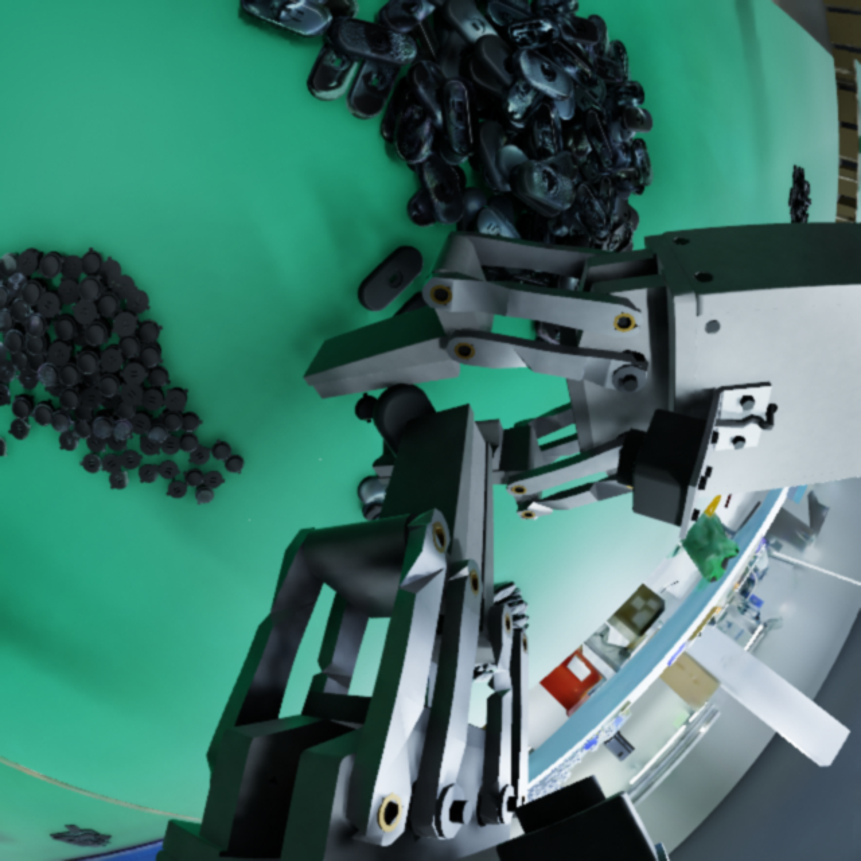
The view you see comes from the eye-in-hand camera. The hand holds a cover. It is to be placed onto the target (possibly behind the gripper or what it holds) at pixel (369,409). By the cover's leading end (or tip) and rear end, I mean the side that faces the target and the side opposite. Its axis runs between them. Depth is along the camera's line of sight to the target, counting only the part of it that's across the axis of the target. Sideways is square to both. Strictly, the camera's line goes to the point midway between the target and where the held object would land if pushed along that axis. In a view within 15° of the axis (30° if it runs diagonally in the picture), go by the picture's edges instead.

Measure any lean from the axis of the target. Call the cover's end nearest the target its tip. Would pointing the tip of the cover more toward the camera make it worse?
No

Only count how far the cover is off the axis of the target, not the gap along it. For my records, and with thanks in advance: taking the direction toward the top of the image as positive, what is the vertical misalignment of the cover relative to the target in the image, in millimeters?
+4 mm
